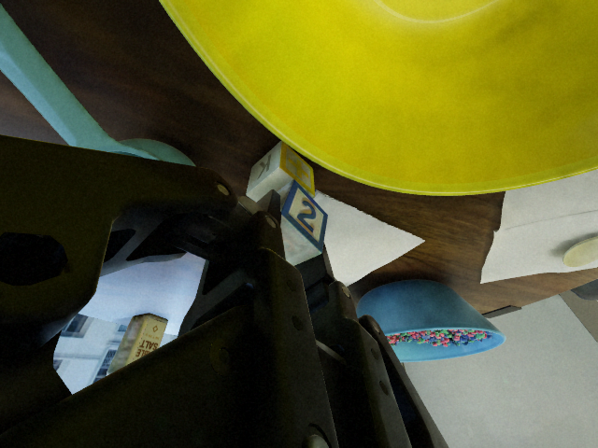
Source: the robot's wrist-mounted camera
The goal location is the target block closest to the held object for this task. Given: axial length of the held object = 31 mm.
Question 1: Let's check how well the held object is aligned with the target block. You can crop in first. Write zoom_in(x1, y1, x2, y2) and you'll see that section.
zoom_in(230, 140, 370, 280)
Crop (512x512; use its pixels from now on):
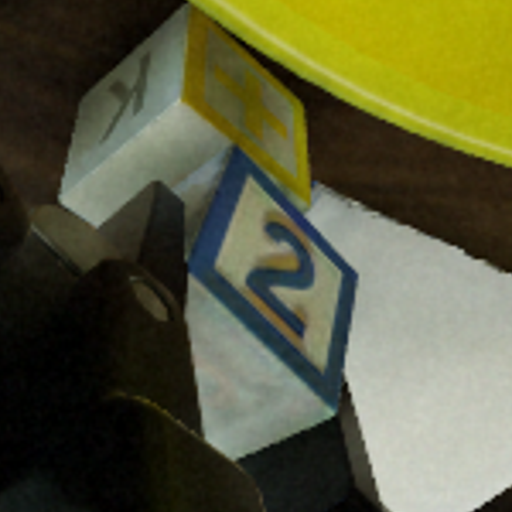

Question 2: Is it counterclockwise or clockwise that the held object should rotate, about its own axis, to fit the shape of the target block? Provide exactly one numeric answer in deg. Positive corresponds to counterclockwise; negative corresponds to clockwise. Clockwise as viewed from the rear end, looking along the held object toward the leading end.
-1.1

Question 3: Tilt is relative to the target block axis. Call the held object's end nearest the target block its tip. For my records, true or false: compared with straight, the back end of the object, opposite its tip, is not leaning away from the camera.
True

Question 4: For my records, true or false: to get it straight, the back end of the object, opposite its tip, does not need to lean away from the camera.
False

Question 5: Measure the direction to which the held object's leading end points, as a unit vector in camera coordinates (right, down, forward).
[0.20, -0.64, 0.74]

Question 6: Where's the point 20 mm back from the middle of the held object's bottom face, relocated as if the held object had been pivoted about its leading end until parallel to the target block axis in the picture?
[230, 354]

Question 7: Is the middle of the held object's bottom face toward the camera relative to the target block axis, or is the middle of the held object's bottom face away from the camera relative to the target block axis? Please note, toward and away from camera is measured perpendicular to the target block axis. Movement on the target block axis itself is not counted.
away

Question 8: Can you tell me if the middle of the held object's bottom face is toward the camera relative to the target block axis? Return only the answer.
no

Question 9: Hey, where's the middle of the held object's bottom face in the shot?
[232, 254]

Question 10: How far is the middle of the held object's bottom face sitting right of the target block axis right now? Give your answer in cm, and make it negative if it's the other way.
0.8

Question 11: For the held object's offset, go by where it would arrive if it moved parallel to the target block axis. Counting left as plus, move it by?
8 mm

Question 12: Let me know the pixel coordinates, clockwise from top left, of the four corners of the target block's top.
[54, 203], [180, 97], [315, 209], [189, 292]

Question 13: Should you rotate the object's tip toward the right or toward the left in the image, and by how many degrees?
Toward the left, 12.2°

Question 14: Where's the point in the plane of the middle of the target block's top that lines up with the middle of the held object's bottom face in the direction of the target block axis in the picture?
[233, 228]

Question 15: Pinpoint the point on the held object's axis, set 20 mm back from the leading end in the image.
[201, 337]

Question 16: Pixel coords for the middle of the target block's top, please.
[185, 206]
